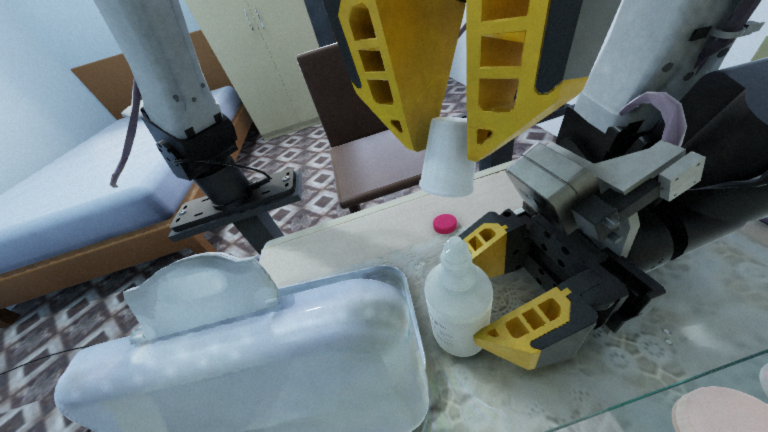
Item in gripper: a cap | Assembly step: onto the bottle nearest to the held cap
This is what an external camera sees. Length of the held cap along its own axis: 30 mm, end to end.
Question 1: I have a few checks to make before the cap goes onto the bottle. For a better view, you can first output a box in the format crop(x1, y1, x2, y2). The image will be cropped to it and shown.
crop(370, 110, 530, 270)
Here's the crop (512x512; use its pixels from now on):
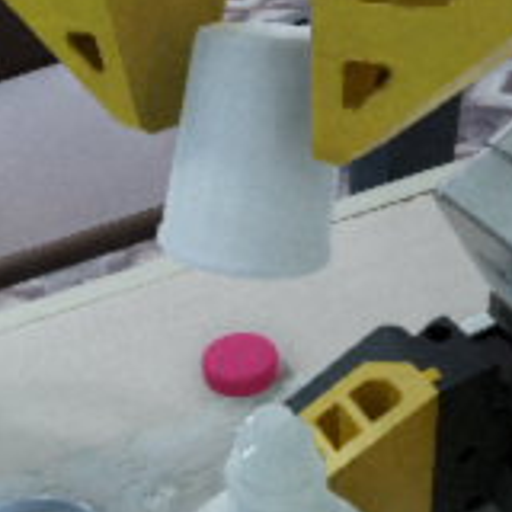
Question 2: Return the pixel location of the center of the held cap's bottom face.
[241, 249]
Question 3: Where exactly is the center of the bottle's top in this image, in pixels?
[272, 413]
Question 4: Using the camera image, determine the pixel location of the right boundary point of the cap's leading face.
[329, 258]
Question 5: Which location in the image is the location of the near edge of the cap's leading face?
[249, 280]
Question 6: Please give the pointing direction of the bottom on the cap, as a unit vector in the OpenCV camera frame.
[-0.04, 0.90, 0.44]
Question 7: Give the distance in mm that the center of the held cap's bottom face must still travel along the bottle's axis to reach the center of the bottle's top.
33.9 mm
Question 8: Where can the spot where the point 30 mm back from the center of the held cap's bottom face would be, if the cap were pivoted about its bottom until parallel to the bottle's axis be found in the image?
[226, 55]
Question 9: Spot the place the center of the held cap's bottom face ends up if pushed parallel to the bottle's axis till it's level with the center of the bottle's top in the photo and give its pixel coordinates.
[254, 404]
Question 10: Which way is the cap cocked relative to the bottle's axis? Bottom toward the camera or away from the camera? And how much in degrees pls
toward, 19 degrees
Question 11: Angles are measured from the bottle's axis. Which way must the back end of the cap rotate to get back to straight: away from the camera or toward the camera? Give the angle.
Toward the camera, 19°
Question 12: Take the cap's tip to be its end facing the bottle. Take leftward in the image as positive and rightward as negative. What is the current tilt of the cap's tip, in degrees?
12°
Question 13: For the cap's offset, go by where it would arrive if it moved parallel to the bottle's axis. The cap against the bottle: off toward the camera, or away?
away
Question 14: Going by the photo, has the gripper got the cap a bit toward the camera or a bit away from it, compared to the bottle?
A bit away from the camera, 2.3 mm.
